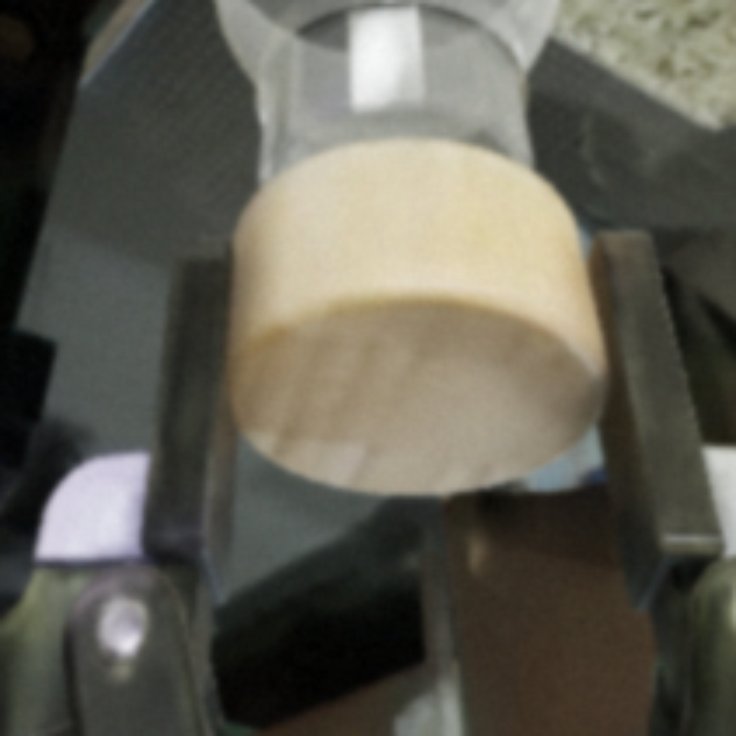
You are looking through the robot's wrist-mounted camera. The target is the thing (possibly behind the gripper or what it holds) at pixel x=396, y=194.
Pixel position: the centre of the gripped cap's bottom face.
(403, 251)

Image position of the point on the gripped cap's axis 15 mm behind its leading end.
(409, 347)

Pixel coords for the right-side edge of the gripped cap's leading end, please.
(576, 244)

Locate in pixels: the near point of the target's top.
(390, 98)

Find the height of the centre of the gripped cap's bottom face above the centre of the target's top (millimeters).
12.1

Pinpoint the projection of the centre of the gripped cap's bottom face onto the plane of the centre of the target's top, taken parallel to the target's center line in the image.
(399, 183)

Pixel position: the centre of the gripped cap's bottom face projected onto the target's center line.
(400, 261)

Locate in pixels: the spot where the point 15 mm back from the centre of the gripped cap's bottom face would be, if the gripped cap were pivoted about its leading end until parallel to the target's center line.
(409, 348)

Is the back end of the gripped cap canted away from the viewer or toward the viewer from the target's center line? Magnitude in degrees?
1° toward
